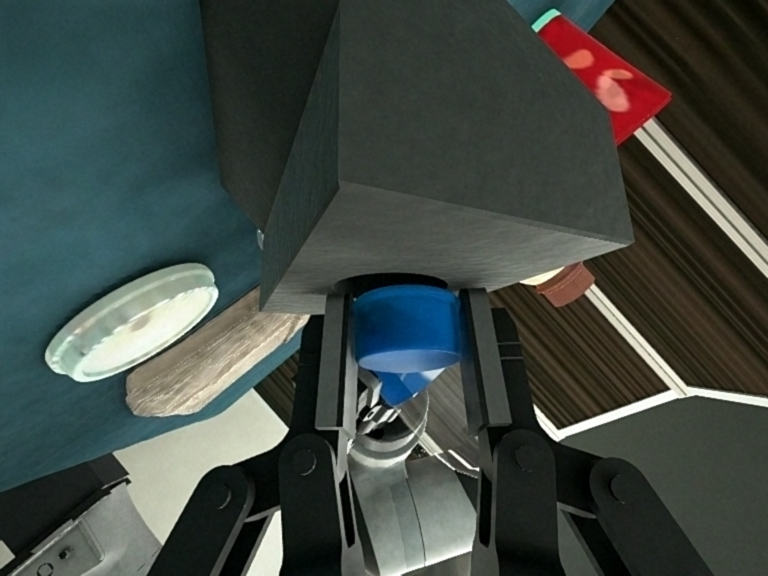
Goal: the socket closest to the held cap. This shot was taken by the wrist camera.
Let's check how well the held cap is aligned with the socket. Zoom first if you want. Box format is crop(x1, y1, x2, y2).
crop(260, 200, 490, 430)
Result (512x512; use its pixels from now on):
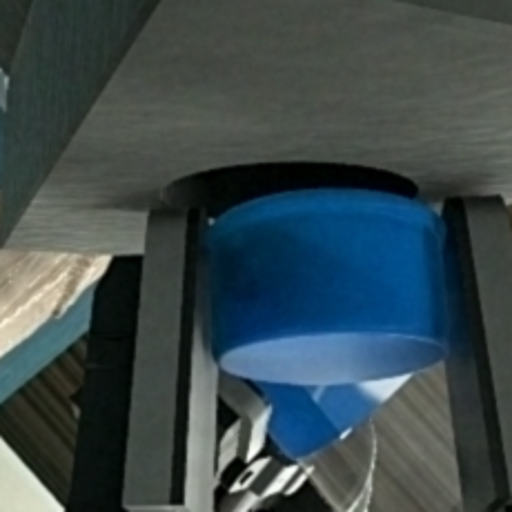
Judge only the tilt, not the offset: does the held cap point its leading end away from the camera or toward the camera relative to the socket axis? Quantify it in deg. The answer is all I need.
Away, 11°
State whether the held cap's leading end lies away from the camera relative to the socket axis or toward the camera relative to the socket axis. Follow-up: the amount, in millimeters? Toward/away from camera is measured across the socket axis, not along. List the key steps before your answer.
Leading end at (325, 234), socket at (289, 197)
Gap along the axis ≈ 4.8 mm
Pushed straight in, it lands at (324, 199)
Its miss has a component of 3.6 px away from the camera
Scale that way ≈ 1.75 px/mm
Offset = 3.6 / 1.75 = 2.1 mm
Answer: Away, 2.1 mm
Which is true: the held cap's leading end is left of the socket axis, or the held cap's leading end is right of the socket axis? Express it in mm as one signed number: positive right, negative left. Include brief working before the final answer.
Leading end at (325, 234), socket at (289, 197)
Gap along the axis ≈ 4.8 mm
Pushed straight in, it lands at (324, 199)
Its miss has a component of 34.3 px right
Scale that way ≈ 7.34 px/mm
Offset = 34.3 / 7.34 = 4.7 mm
Answer: +4.7
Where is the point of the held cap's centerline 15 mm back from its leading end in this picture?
(329, 342)
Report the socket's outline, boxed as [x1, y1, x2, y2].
[161, 161, 417, 223]
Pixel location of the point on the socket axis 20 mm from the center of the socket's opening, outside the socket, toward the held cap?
(293, 347)
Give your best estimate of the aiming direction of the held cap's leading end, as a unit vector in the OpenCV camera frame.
[-0.01, -0.90, 0.43]
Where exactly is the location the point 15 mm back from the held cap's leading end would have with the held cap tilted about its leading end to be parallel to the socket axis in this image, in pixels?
(329, 346)
